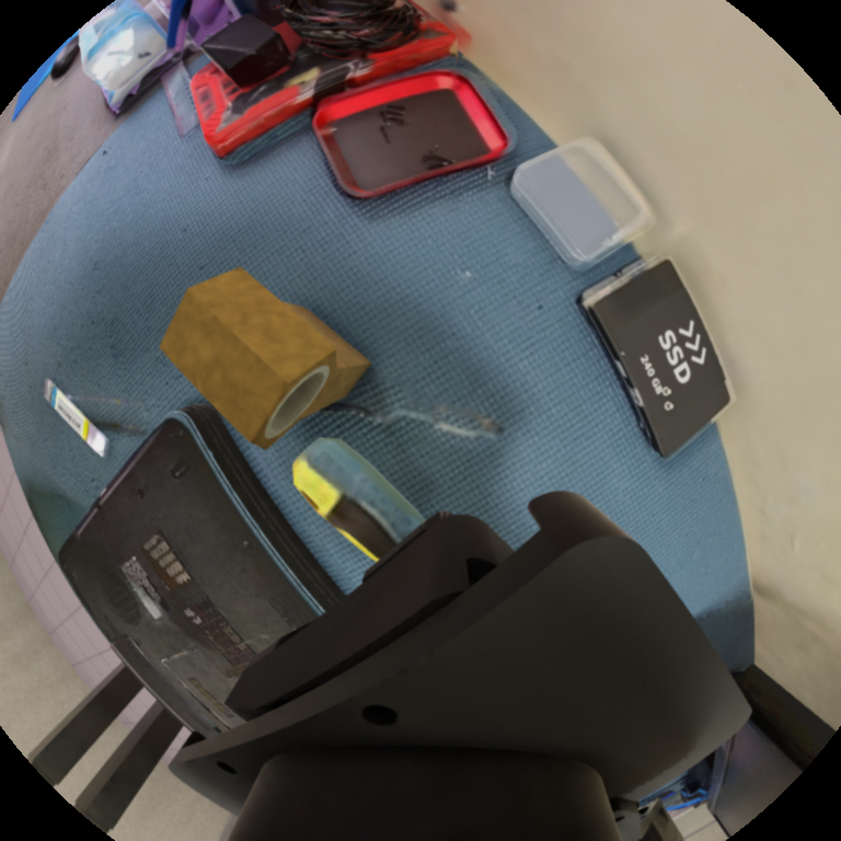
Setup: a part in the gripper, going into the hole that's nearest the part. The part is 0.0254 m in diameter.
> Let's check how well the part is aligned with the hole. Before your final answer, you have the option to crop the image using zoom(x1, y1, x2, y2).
zoom(150, 300, 450, 600)
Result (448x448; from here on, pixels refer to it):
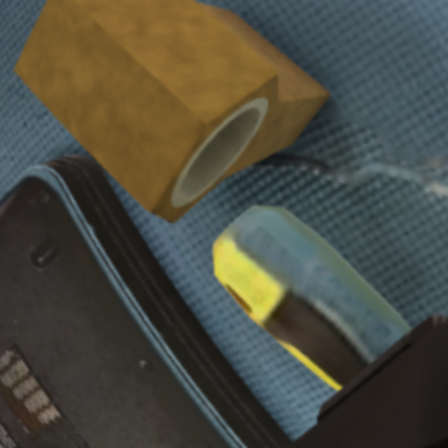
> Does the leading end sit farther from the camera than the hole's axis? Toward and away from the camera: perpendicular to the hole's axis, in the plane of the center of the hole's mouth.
yes
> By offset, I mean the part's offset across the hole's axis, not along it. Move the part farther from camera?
No
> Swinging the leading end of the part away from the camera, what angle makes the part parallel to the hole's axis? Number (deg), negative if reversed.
1
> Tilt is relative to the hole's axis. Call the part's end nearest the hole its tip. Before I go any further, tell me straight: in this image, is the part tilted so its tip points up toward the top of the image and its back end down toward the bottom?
Yes
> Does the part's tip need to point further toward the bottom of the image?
Yes
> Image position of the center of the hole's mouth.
(220, 153)
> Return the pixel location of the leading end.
(230, 223)
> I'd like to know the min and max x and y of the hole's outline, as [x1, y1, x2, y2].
[180, 107, 259, 197]
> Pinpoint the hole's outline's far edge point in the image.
(229, 163)
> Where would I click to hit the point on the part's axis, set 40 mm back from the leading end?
(356, 342)
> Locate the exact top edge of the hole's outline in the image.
(260, 109)
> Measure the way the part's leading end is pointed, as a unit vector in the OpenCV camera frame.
[-0.72, -0.69, -0.04]
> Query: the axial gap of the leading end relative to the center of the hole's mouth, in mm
12 mm
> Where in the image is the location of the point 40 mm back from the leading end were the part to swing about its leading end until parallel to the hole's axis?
(363, 334)
